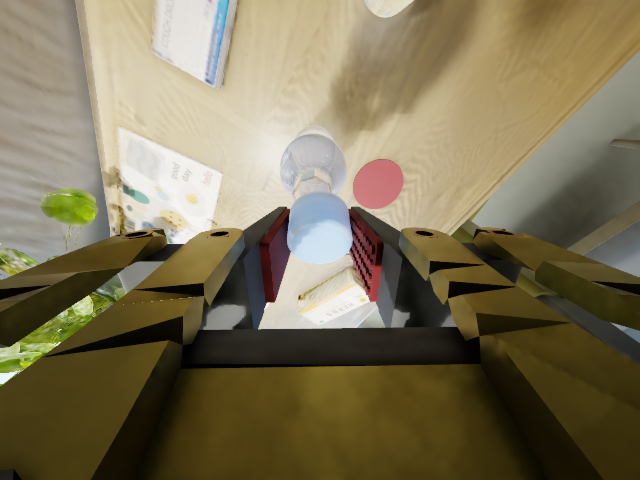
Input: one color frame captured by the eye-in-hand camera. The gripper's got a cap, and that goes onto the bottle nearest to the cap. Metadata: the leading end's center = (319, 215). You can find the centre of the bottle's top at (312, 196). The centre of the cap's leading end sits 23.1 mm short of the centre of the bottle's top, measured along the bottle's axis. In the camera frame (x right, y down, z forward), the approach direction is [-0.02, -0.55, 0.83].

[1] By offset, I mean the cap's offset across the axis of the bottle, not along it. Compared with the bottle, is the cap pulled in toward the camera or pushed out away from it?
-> Pushed out

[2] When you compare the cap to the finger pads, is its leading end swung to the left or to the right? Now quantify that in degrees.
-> 0°

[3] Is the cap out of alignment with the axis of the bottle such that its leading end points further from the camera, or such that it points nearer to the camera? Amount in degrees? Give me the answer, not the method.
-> 13° nearer

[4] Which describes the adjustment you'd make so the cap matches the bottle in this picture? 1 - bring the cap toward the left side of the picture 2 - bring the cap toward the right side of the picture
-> 1
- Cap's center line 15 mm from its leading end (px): (319, 234)
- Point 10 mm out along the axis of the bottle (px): (312, 202)
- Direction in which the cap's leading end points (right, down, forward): [-0.02, -0.73, 0.68]
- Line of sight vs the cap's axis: 39°
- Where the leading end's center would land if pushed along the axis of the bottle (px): (318, 199)
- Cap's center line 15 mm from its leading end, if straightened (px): (319, 228)
